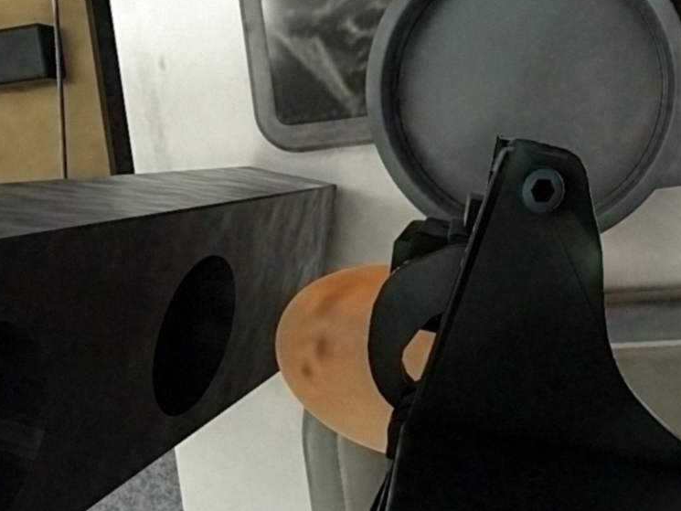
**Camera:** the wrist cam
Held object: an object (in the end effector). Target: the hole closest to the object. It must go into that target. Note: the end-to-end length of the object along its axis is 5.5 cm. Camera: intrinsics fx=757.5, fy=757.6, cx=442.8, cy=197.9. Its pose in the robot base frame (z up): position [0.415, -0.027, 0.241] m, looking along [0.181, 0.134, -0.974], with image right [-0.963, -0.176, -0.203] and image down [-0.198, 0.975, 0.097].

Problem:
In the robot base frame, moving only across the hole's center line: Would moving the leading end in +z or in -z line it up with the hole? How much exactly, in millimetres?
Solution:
+z, 1.9 mm

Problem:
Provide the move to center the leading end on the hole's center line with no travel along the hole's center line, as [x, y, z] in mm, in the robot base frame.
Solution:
[0.0, 5.3, 1.9]

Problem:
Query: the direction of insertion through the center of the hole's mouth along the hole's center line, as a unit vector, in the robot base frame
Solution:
[1.00, 0.00, 0.00]

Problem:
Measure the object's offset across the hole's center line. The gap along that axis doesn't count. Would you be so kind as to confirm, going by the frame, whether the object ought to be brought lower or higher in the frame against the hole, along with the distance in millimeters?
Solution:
Lower, 5.6 mm

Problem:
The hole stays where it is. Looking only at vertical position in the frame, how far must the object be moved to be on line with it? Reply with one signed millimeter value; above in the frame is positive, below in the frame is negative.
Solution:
-5.6 mm

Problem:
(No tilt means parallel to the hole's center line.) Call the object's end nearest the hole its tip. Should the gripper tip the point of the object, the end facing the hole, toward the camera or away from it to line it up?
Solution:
Away from it

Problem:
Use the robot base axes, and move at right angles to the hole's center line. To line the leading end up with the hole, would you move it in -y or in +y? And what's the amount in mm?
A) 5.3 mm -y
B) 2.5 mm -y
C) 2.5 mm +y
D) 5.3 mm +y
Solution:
D

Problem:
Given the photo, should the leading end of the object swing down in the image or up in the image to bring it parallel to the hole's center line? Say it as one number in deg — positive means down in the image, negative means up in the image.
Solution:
1

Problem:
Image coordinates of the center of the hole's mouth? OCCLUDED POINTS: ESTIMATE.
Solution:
[197, 334]

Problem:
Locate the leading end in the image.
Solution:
[279, 326]

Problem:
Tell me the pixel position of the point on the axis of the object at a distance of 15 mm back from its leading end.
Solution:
[350, 344]

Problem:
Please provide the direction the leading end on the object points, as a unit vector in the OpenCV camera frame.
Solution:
[-0.97, -0.24, 0.08]

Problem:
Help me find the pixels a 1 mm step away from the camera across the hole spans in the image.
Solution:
2.2

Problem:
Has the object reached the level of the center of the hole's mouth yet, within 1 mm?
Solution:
No

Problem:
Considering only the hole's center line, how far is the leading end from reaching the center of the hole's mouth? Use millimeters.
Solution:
16.5 mm

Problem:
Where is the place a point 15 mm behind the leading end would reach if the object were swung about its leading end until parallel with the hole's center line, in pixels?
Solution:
[349, 343]

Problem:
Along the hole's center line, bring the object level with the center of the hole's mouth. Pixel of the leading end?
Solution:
[205, 307]
